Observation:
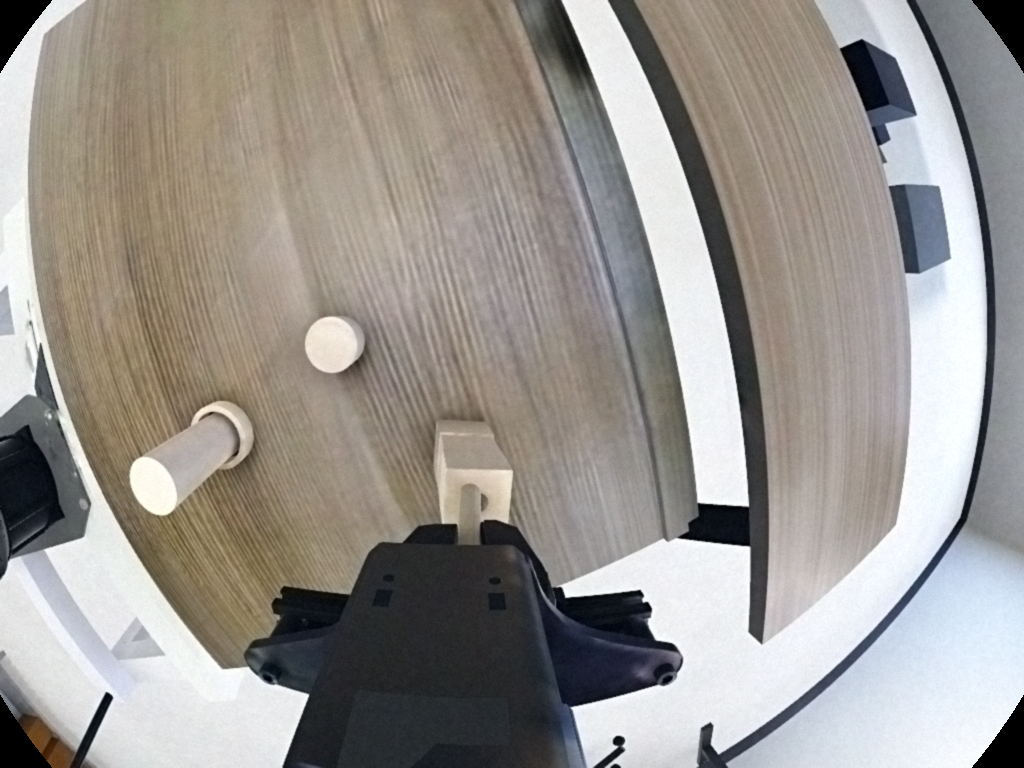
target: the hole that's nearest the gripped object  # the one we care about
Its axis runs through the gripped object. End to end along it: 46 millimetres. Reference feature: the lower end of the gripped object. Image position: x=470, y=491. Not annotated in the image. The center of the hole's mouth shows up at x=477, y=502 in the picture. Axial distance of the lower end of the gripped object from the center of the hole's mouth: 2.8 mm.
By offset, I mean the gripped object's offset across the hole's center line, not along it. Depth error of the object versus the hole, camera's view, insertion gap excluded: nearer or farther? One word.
nearer
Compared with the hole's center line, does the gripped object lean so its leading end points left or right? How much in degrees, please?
9° right
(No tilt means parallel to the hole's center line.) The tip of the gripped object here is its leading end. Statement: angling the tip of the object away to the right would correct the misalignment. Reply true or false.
false
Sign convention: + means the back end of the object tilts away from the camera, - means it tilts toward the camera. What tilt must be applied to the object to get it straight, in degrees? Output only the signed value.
-3
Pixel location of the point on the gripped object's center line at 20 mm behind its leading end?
x=469, y=518
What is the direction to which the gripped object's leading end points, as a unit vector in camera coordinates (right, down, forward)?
[-0.08, -0.26, 0.96]
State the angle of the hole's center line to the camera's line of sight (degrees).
28
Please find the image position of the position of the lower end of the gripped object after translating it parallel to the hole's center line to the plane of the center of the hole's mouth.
x=469, y=489
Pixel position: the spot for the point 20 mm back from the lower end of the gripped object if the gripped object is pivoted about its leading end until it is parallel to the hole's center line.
x=477, y=513
